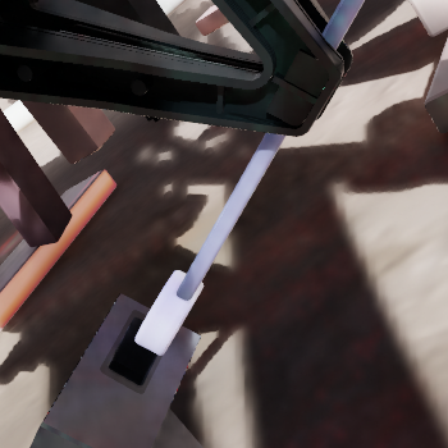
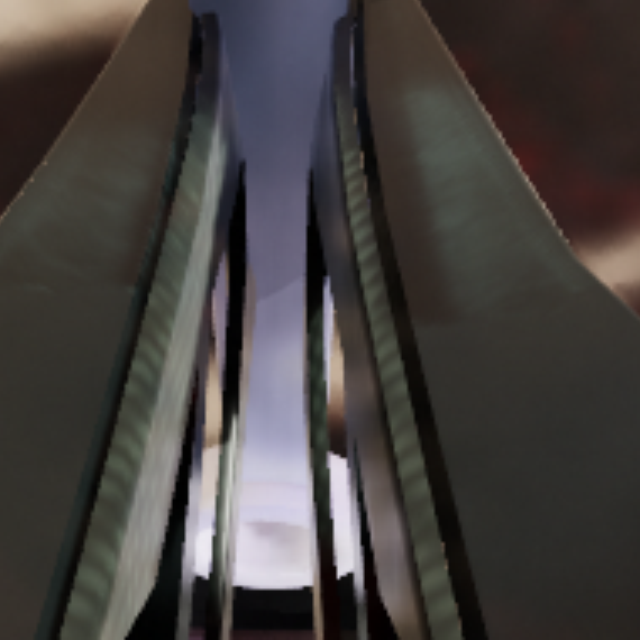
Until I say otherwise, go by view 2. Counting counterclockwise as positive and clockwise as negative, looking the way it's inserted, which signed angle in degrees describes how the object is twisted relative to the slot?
-3°
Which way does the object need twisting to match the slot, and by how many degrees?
Counterclockwise, 3°
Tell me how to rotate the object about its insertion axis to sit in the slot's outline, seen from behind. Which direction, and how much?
Counterclockwise, 3 degrees
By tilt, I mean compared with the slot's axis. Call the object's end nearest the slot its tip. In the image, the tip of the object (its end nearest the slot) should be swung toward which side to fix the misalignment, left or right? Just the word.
left
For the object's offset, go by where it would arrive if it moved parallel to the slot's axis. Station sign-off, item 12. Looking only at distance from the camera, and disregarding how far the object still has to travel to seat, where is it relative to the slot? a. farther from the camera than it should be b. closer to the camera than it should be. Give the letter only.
a
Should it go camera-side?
Yes.
